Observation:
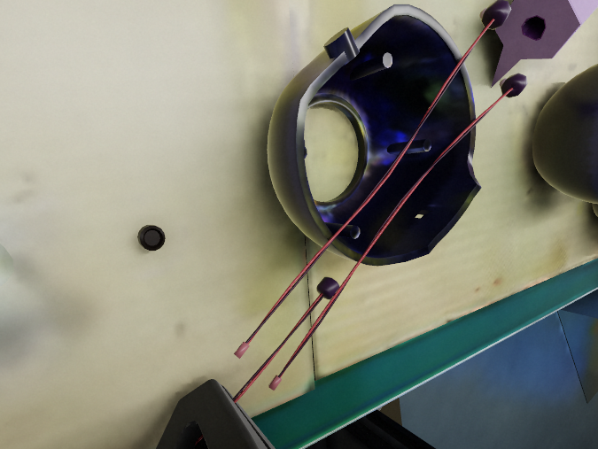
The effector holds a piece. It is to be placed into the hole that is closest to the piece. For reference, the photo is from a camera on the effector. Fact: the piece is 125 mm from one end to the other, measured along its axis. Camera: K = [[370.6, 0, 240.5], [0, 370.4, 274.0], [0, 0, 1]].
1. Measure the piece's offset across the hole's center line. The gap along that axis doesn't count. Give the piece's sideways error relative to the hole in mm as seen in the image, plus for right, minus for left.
+7 mm
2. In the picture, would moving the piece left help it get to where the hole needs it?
Yes
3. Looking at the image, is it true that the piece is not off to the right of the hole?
No
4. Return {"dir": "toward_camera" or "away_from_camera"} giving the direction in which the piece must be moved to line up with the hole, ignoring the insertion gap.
{"dir": "toward_camera"}
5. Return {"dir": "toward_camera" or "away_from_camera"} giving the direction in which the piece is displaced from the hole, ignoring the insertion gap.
{"dir": "away_from_camera"}
